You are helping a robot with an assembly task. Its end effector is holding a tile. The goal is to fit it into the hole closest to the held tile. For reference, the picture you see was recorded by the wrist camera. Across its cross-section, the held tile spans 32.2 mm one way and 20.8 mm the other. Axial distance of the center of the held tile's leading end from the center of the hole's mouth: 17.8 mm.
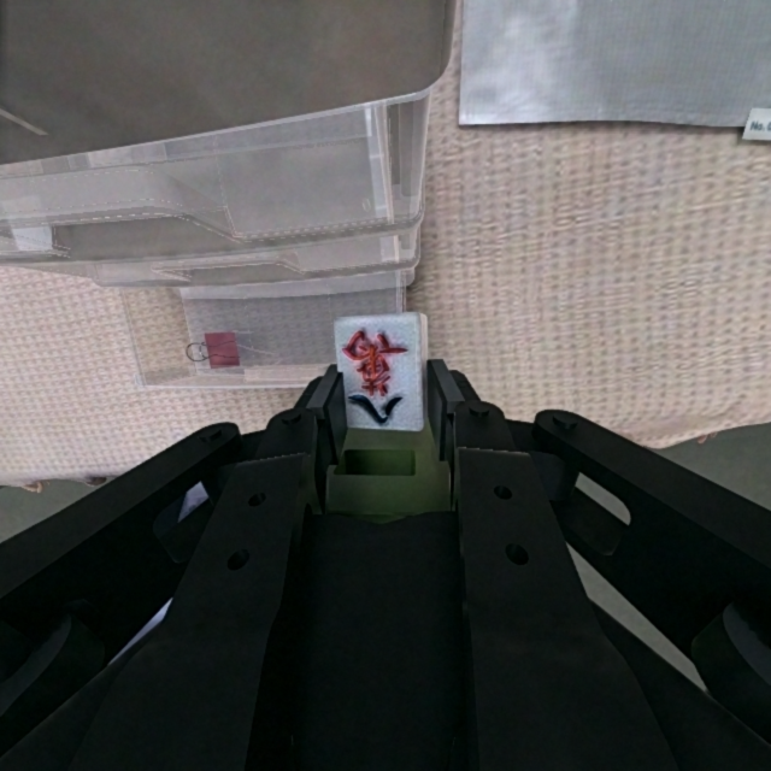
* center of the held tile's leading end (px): (387, 421)
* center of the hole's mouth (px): (376, 461)
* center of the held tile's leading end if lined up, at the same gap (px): (374, 422)
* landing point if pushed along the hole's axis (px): (389, 460)
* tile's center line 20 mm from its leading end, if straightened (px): (385, 373)
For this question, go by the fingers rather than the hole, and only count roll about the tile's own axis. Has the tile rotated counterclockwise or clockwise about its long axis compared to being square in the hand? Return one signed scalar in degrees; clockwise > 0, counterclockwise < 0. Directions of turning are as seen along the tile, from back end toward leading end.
14
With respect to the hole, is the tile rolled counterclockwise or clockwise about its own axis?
clockwise
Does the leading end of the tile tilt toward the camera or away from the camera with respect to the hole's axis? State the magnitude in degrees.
1° toward
